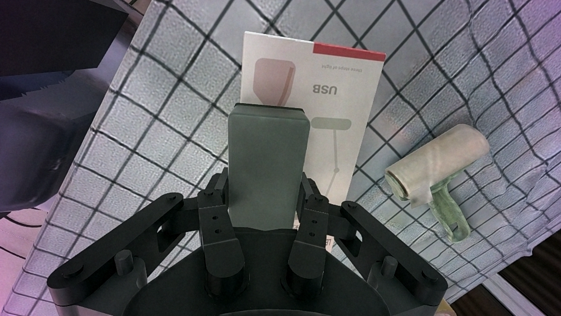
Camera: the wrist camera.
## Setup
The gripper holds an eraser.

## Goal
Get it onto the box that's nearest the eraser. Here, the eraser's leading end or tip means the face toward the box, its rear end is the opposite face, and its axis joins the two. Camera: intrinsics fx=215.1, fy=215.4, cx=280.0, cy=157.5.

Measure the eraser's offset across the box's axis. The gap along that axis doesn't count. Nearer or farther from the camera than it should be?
nearer
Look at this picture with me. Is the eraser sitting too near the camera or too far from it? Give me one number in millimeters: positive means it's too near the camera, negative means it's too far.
+13.7 mm
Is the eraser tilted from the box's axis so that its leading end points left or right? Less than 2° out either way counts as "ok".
right
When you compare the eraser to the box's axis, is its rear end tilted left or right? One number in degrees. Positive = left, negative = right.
4.7
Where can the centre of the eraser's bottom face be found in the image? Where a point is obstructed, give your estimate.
[264, 173]
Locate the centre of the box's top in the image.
[297, 177]
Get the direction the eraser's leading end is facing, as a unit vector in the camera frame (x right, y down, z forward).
[-0.05, -0.45, 0.89]
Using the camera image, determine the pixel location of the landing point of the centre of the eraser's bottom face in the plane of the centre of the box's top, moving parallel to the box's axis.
[264, 171]
